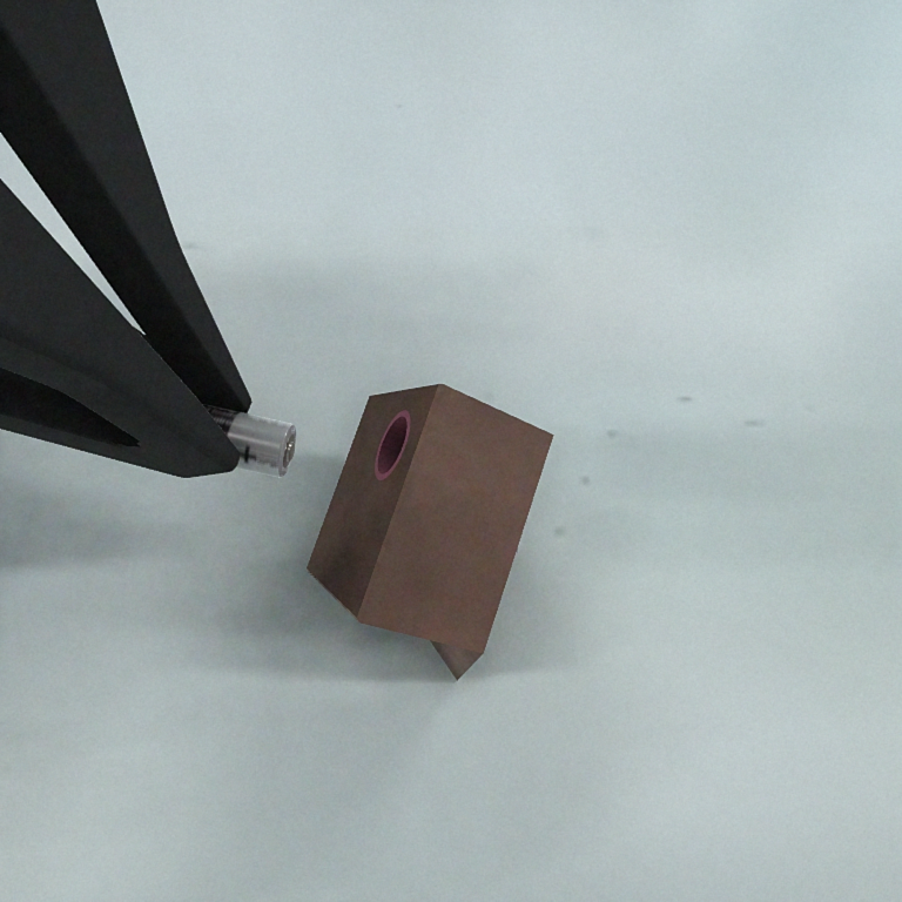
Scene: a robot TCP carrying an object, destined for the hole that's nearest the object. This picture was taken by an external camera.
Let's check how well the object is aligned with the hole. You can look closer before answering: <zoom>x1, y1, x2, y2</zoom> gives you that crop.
<zoom>210, 350, 460, 600</zoom>
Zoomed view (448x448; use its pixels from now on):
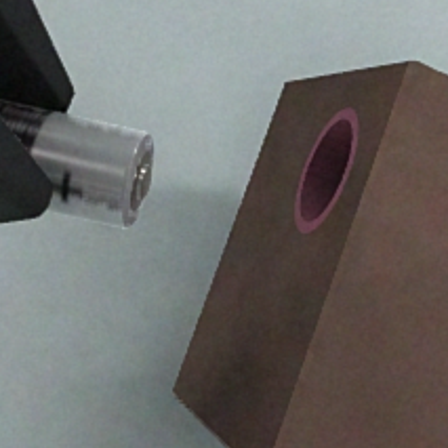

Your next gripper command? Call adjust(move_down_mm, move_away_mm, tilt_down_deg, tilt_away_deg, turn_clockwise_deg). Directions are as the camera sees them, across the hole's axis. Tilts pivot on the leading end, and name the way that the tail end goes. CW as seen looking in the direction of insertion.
adjust(-8.0, 1.4, -8, -22, 0)

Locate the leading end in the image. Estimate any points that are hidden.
[147, 183]

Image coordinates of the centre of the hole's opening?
[325, 170]

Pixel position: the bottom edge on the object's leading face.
[135, 231]

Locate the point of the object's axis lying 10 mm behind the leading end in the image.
[52, 161]

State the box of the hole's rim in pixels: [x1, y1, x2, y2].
[299, 118, 352, 221]

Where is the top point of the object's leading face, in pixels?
[159, 134]

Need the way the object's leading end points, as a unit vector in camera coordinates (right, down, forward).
[0.97, 0.22, 0.04]

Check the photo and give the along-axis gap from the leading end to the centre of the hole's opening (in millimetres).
18.1 mm

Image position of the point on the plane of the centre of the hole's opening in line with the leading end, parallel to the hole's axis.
[303, 238]

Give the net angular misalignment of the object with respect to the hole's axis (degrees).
24°
